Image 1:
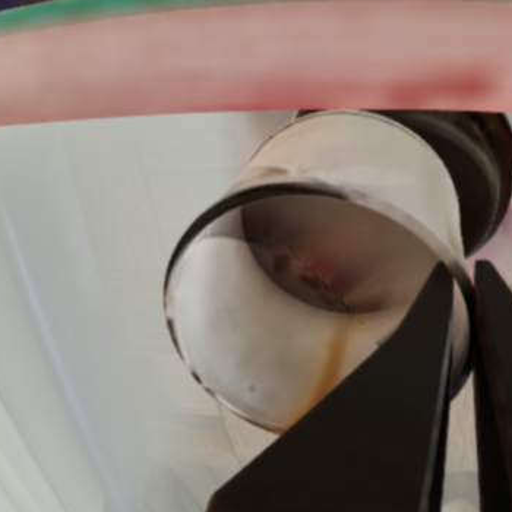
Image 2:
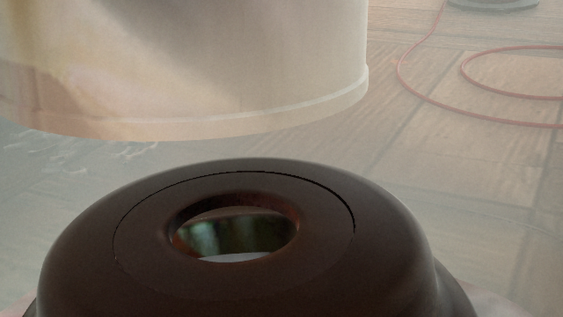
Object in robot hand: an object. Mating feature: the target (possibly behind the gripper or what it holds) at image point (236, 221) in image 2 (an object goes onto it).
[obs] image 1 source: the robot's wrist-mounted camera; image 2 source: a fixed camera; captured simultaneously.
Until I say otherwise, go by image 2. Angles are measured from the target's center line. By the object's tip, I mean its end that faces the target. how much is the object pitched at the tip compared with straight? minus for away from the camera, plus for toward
+4°

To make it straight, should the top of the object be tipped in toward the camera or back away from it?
It should be tipped 4 degrees in toward the camera.

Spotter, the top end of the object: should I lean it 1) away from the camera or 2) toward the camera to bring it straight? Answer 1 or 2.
2

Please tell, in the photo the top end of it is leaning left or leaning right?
right

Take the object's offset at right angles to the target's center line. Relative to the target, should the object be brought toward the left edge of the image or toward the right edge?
It should be brought toward the right edge.

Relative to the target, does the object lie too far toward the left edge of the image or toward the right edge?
It lies too far toward the left edge.

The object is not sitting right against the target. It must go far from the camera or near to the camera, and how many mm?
Near to the camera, by 14.4 mm.
